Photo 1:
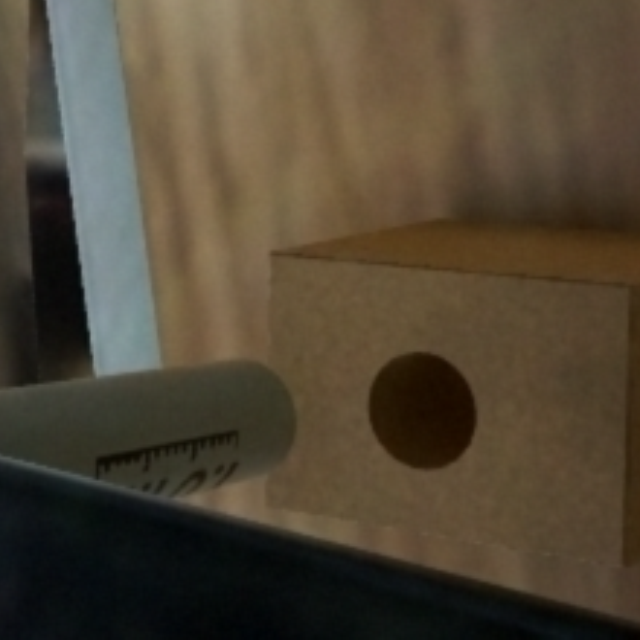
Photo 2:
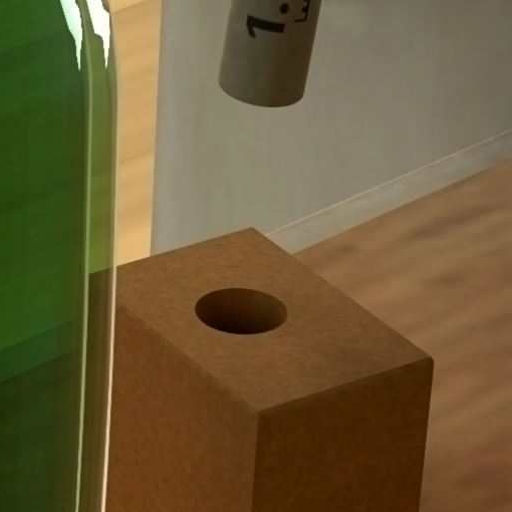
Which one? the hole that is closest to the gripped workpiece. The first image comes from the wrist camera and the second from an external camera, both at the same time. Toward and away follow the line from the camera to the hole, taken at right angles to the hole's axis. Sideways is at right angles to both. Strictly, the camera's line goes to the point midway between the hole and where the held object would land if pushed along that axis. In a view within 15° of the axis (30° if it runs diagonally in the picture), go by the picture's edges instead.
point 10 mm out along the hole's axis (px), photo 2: (246, 243)
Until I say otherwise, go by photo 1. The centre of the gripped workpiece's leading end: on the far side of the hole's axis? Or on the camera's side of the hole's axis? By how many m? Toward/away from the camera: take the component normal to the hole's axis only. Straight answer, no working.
far side, 0.0021 m
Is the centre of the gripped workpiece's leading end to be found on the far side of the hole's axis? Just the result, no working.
yes
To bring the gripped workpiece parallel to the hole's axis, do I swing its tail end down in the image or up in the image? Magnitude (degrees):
down, 3°
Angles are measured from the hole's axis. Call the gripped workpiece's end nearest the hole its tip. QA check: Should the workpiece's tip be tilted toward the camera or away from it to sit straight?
The tip should be tilted 5° toward the camera.
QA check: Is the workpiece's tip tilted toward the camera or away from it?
The tip is tilted 5° away from the camera.
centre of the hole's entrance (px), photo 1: (421, 410)
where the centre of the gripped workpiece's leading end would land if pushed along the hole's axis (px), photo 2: (246, 292)
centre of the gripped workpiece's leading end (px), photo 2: (260, 87)
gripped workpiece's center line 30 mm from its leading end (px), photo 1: (75, 449)
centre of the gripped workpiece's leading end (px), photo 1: (242, 418)
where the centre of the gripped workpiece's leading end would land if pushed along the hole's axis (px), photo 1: (388, 373)
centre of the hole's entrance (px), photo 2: (241, 311)
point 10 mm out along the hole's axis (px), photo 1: (376, 426)
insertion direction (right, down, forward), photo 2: [-0.03, 0.85, 0.52]
